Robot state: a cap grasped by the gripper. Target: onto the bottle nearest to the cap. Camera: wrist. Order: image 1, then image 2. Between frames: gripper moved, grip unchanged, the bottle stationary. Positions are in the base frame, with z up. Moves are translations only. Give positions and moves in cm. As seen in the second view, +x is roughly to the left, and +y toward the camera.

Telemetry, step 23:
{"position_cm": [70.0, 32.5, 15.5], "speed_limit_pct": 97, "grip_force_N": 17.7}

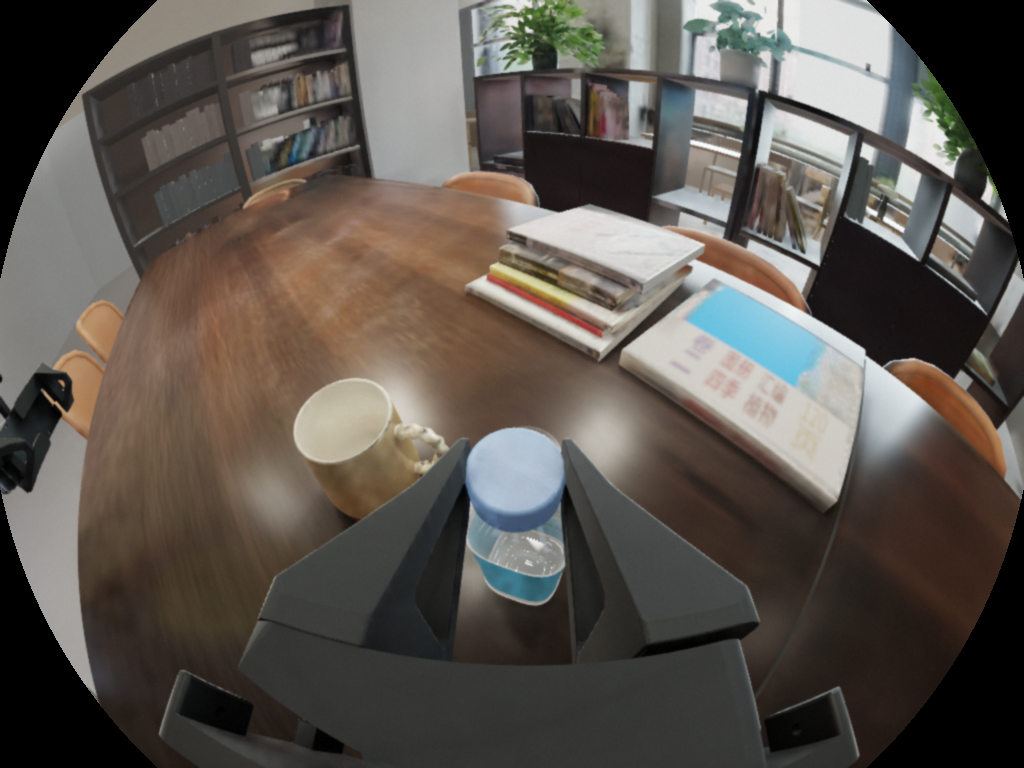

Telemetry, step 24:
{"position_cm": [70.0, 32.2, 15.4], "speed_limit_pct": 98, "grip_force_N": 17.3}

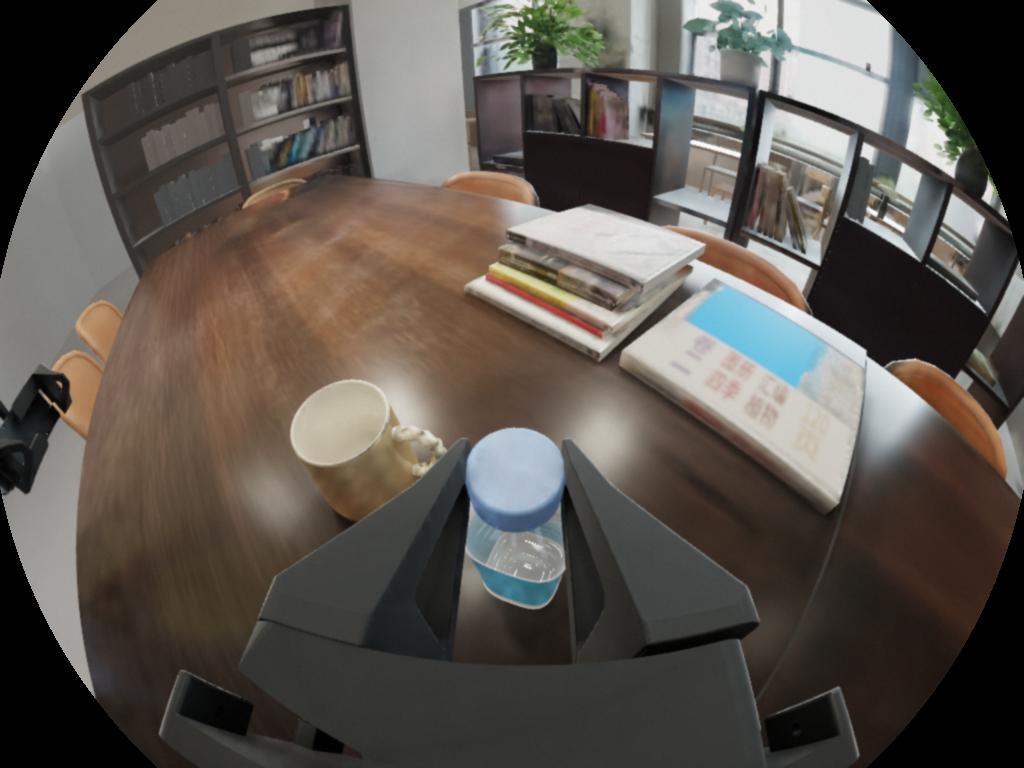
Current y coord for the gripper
32.2 cm

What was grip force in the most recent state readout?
17.3 N

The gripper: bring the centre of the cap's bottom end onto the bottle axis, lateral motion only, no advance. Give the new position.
[69.8, 30.8, 15.4]
